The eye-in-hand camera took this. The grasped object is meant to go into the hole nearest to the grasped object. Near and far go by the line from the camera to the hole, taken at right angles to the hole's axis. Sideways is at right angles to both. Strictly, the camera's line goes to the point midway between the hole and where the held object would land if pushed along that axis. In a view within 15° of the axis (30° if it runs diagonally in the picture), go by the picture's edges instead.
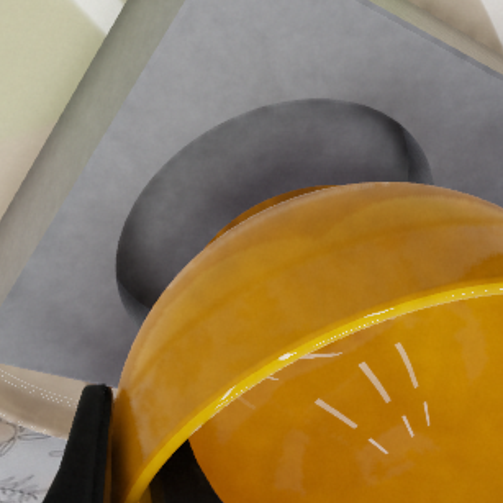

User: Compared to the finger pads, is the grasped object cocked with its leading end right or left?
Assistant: left
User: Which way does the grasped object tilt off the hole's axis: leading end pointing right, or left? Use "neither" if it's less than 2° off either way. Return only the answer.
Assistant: right
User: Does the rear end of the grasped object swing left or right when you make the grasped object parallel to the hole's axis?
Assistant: right
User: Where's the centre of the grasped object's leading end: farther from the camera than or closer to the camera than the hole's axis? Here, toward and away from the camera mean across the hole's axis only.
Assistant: closer
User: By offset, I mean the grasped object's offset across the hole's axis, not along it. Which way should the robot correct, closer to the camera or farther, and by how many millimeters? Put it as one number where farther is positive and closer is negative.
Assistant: +6 mm
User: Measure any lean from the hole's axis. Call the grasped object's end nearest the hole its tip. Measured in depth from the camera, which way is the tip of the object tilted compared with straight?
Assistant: Toward the camera
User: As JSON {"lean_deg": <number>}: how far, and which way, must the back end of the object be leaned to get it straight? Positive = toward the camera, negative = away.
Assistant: {"lean_deg": 5.5}
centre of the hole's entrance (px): (281, 244)
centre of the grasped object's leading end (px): (296, 269)
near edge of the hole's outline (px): (216, 125)
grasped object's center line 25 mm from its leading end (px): (334, 351)
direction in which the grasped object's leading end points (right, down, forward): [-0.29, -0.68, 0.67]
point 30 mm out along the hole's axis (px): (324, 325)
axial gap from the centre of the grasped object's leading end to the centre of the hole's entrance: 16 mm
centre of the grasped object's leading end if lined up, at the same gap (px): (303, 286)
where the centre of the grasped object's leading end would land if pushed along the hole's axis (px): (274, 228)
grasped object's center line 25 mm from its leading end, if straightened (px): (336, 342)
